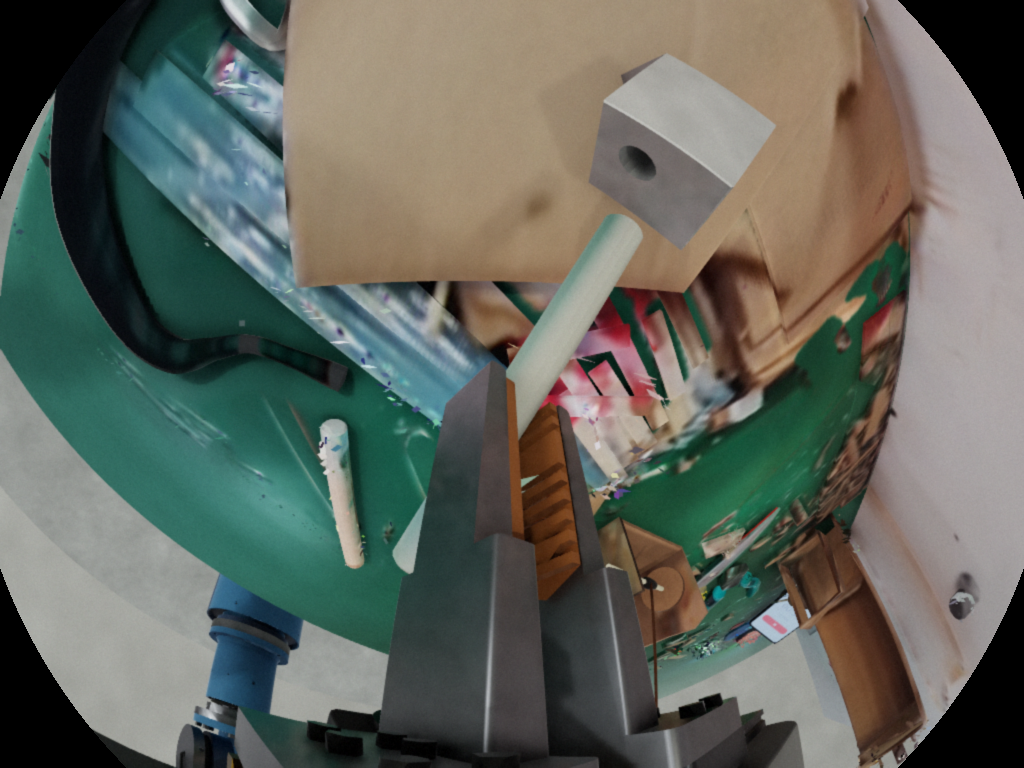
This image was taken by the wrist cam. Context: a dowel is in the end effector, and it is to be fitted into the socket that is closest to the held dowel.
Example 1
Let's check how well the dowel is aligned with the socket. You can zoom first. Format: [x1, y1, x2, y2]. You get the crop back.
[470, 130, 730, 390]
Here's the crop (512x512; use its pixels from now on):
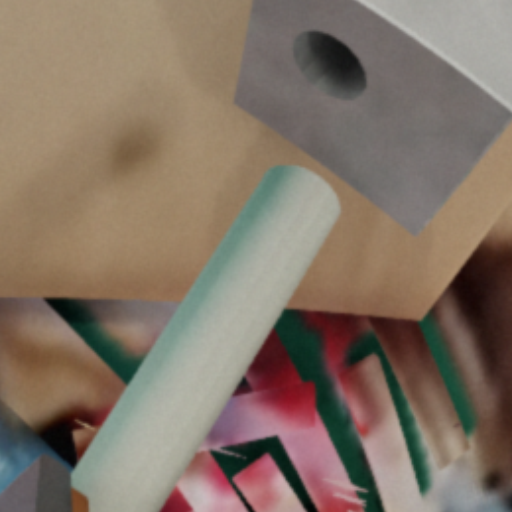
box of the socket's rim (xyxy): [292, 30, 366, 99]
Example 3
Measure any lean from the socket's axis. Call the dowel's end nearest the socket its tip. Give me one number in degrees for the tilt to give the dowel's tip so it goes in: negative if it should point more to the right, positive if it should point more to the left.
-8°
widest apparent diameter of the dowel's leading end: 84 px
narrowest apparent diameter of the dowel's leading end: 42 px
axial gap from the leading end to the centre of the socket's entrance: 15.0 mm
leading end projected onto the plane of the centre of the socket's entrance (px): (366, 120)
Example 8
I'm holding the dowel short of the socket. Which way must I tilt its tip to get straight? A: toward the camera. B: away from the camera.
A
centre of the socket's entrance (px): (328, 66)
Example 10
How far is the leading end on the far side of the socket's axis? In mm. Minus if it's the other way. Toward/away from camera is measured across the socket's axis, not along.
3.5
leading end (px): (306, 188)
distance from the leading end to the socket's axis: 9.1 mm
